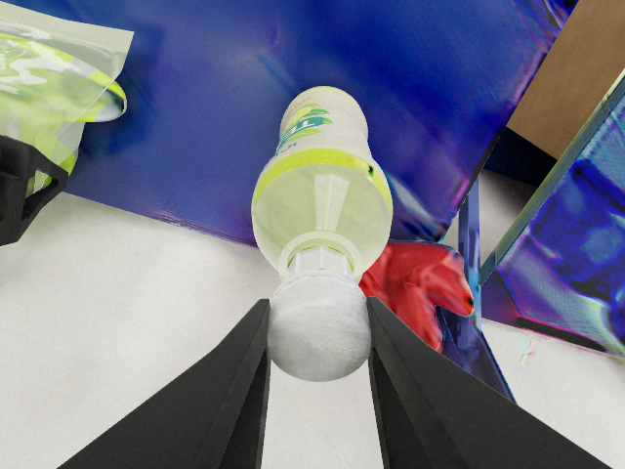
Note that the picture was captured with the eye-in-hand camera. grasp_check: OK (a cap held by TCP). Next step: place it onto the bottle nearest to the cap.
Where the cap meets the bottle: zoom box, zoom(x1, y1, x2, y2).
zoom(250, 220, 420, 390)
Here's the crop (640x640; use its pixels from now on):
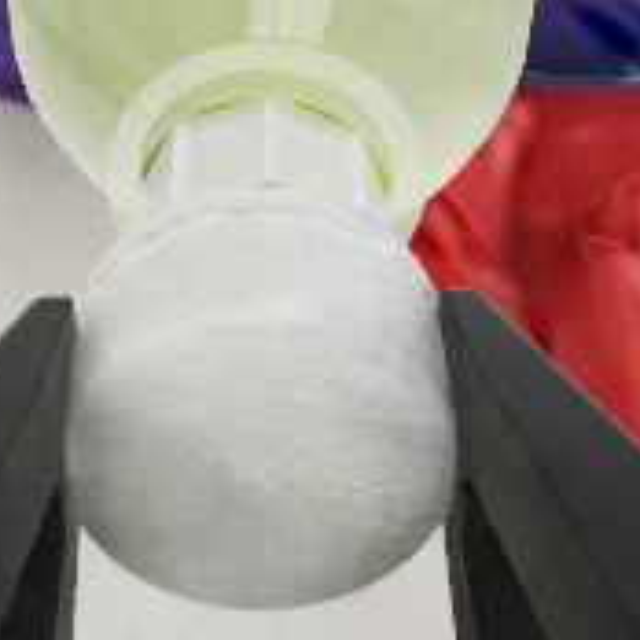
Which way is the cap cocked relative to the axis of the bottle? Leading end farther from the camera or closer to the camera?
Farther
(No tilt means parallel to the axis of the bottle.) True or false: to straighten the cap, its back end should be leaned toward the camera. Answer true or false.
false
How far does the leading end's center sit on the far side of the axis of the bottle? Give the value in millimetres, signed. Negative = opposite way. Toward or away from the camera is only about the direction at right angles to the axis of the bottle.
-1.5
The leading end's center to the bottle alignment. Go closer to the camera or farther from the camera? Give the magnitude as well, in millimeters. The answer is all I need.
Farther, 1.5 mm
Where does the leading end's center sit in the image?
(258, 340)
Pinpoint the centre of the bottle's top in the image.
(264, 278)
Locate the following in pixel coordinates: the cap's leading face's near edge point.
(258, 186)
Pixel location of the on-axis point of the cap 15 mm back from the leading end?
(260, 466)
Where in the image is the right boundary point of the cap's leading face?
(441, 340)
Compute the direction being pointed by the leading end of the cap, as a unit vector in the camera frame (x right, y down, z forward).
[0.01, -0.46, 0.89]
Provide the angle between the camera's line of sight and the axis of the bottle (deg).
40.1°
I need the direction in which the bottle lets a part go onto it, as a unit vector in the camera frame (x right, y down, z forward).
[0.02, -0.52, 0.86]
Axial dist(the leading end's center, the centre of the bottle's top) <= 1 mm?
No
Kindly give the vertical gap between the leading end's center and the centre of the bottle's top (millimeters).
9.8 mm
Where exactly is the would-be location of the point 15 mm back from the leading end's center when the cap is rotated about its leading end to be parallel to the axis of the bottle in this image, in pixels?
(258, 476)
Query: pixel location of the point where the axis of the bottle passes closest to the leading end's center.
(264, 353)
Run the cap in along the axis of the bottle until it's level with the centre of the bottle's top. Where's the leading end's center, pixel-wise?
(259, 265)
